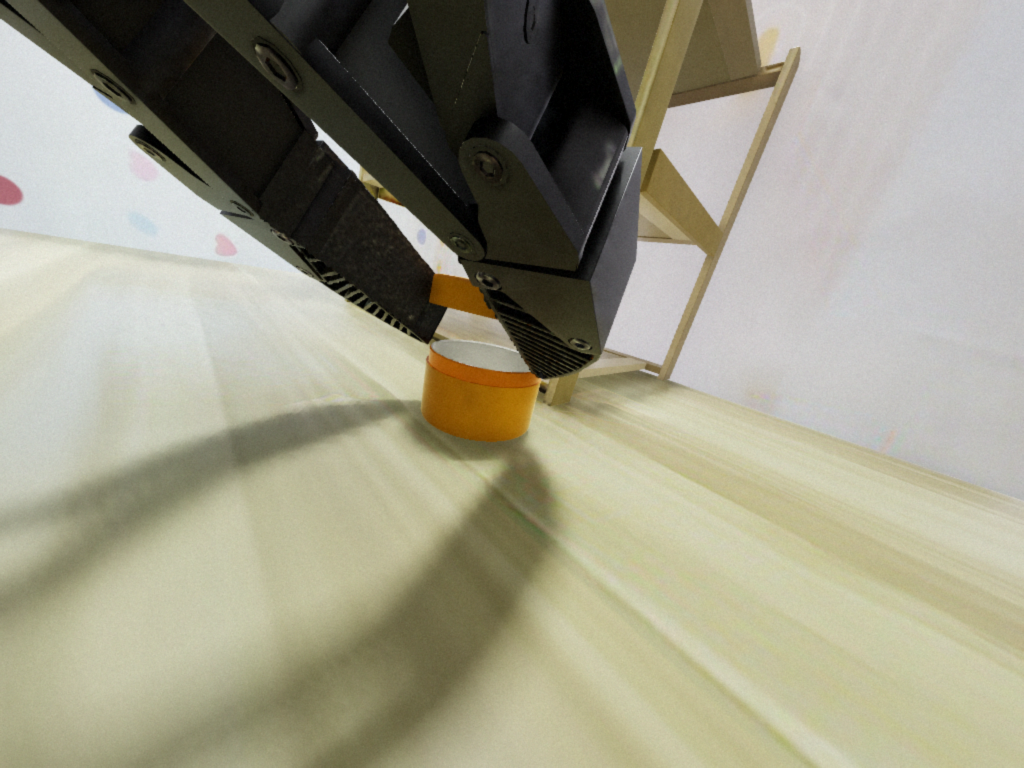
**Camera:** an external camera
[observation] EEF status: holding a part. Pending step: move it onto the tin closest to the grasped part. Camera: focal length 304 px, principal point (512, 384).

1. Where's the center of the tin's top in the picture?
(487, 353)

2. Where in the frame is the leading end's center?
(491, 316)

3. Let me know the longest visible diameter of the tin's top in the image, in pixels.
114 px

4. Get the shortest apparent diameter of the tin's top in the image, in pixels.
26 px

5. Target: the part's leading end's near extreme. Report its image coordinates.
(491, 318)

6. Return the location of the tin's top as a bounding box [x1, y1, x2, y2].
[430, 339, 542, 372]

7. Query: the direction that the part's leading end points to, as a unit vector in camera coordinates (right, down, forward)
[-0.23, 0.95, 0.21]

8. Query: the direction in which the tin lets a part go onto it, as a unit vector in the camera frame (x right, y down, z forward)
[-0.20, 0.93, 0.30]

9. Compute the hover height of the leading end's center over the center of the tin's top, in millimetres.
16.5 mm

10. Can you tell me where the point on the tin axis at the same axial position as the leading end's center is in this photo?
(494, 317)

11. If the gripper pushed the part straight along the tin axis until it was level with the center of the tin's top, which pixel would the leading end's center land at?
(484, 354)

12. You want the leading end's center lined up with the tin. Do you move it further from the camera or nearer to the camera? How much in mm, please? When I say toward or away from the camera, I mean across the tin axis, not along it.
Further, 1.8 mm

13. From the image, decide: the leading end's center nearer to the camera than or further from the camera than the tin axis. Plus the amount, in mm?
Nearer, 1.8 mm

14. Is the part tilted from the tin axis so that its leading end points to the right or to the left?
Left

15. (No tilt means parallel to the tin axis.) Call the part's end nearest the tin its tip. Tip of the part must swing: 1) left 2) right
2

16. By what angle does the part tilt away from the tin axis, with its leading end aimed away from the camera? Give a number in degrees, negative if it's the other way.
-5

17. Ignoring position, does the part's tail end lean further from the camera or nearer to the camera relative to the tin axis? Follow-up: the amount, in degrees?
Further, 5°
